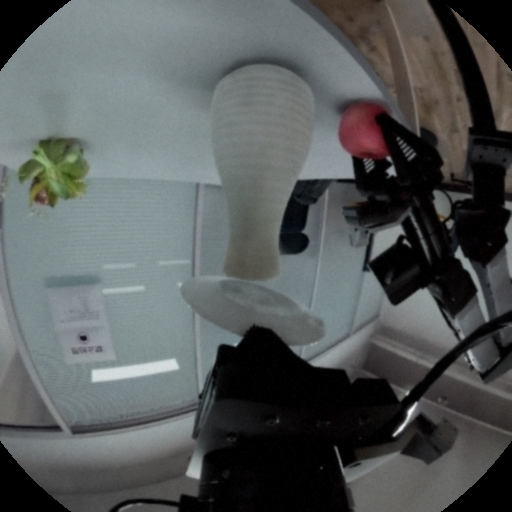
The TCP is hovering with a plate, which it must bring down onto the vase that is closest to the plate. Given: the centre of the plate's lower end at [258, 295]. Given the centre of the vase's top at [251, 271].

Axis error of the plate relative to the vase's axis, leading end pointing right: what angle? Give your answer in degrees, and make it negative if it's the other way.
13
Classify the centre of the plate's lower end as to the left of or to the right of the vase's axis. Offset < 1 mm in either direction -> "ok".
Right
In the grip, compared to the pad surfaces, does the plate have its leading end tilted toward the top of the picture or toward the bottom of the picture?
Up
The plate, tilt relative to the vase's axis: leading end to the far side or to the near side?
Far side
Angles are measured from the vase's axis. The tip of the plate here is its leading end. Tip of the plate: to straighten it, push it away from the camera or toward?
Toward
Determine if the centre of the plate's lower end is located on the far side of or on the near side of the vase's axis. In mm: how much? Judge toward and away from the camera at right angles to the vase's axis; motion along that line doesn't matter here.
Can't tell exactly from this view: probably between 10.0 mm to the near side and 6.0 mm to the far side. I'd look again from closer, or from another side.
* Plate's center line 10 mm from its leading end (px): [255, 304]
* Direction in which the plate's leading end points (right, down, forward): [0.30, -0.95, -0.11]
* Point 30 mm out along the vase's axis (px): [249, 299]
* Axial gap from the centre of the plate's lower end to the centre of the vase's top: 24.6 mm
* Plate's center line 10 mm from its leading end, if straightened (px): [257, 304]
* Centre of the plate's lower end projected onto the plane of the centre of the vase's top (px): [260, 272]
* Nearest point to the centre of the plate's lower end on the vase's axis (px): [249, 294]
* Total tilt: 14 degrees
